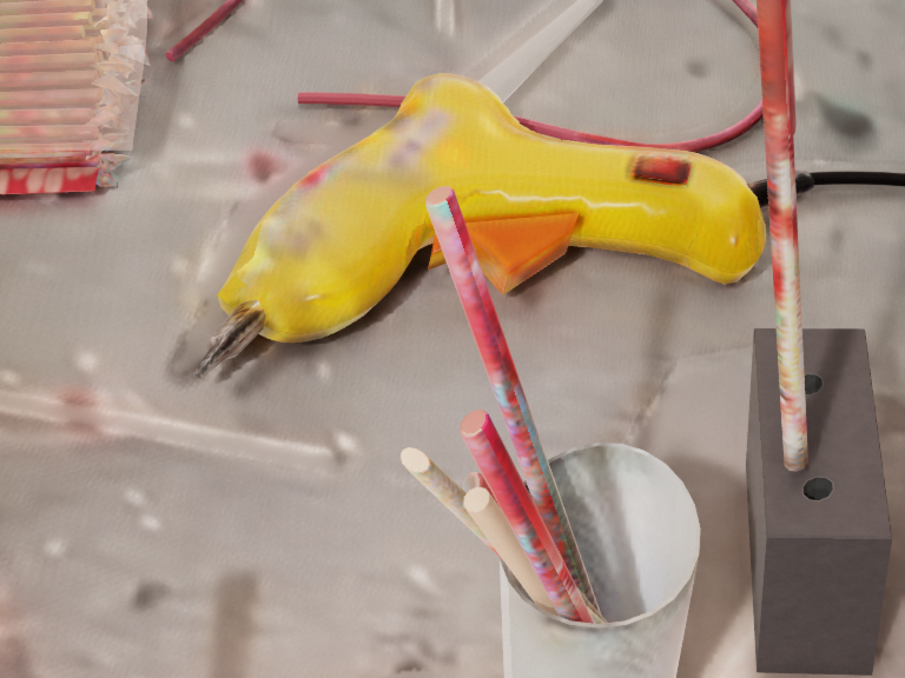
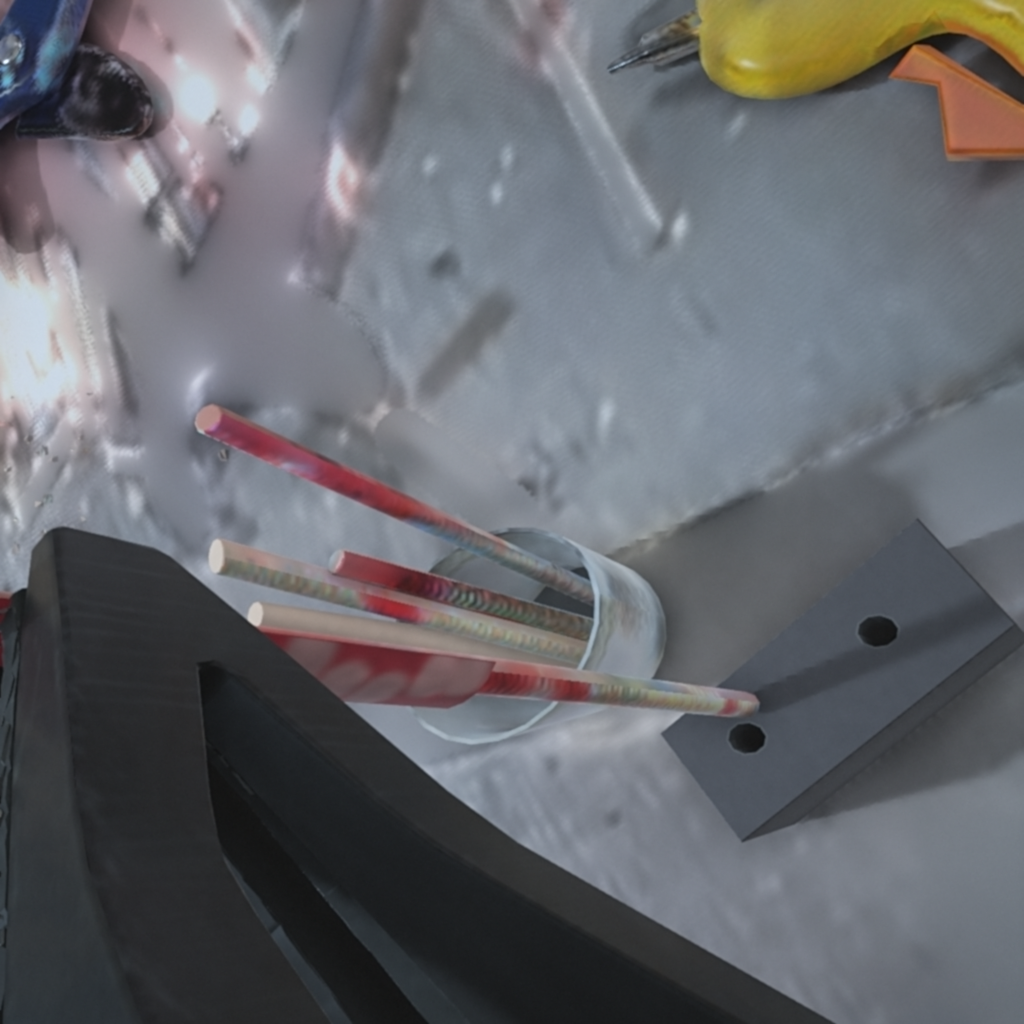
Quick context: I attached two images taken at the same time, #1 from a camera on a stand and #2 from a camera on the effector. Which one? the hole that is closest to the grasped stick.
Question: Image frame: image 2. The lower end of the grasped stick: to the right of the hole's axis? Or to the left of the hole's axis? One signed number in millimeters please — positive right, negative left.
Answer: +0.6
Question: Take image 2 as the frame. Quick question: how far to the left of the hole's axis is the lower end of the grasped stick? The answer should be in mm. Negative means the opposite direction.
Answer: -0.6
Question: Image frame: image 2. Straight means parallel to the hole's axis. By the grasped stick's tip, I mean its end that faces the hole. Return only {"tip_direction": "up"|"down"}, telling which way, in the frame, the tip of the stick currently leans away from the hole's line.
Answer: {"tip_direction": "down"}
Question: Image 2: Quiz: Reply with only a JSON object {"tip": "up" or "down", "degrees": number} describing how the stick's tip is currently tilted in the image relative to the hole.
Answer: {"tip": "down", "degrees": 2}
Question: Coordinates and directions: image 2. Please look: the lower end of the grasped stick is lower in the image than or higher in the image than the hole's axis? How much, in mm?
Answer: Higher, 5.7 mm
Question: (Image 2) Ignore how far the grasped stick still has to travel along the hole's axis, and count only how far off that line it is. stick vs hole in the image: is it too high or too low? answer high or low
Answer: high
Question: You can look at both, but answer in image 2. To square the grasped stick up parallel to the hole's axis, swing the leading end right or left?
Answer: Left
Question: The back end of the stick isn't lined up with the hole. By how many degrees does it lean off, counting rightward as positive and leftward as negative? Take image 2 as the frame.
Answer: -7°
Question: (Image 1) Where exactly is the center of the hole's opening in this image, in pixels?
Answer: (817, 488)
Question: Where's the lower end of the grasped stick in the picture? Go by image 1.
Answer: (796, 463)
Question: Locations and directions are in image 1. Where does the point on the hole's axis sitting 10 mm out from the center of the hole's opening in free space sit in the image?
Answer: (821, 453)
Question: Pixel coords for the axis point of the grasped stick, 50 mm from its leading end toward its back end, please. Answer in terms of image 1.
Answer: (787, 285)
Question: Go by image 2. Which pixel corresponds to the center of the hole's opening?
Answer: (746, 738)
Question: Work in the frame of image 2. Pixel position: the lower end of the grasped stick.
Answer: (745, 705)
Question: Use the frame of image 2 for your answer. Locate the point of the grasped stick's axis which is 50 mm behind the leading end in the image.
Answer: (613, 690)
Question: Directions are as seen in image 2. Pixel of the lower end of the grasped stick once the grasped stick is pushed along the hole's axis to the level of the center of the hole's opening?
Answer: (749, 705)
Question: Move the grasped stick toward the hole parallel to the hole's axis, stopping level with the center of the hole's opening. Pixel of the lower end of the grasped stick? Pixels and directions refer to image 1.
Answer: (795, 473)
